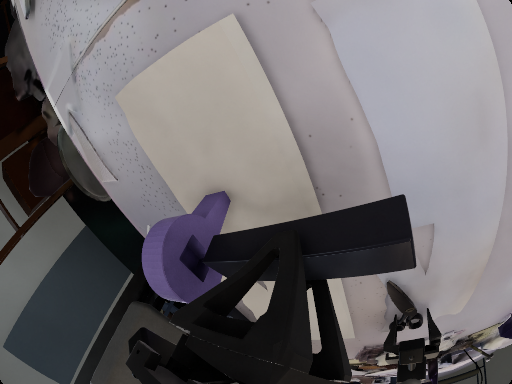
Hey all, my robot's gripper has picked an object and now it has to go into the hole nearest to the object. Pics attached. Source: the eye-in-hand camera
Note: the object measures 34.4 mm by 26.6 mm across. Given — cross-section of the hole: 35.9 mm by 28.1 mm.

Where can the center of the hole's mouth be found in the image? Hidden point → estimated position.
[197, 258]
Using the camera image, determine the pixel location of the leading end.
[221, 258]
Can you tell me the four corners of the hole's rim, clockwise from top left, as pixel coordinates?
[192, 233], [213, 258], [203, 282], [178, 259]
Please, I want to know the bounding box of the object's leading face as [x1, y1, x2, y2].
[201, 234, 239, 280]
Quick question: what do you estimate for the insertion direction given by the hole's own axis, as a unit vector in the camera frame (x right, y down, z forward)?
[-0.89, 0.20, 0.42]
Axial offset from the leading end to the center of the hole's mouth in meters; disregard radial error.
0.0209 m
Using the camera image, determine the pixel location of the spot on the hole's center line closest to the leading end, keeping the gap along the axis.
[216, 258]
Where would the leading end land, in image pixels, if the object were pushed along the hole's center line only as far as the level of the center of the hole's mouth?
[203, 258]
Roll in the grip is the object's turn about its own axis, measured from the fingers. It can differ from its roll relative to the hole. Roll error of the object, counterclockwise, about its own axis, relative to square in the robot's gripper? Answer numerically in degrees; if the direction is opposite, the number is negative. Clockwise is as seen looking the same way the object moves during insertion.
8
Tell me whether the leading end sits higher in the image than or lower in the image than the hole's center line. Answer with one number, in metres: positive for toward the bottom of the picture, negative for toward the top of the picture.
0.0002
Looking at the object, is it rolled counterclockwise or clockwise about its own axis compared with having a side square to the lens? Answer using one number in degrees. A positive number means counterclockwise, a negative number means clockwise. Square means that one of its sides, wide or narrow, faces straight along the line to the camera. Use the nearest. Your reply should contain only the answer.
-30
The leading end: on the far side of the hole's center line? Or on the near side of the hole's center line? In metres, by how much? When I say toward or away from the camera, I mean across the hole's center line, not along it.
0.0075 m to the far side
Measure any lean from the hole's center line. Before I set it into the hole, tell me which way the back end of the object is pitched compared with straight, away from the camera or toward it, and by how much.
Toward the camera by 14°
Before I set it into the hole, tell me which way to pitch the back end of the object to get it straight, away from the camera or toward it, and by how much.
Away from the camera by 14°
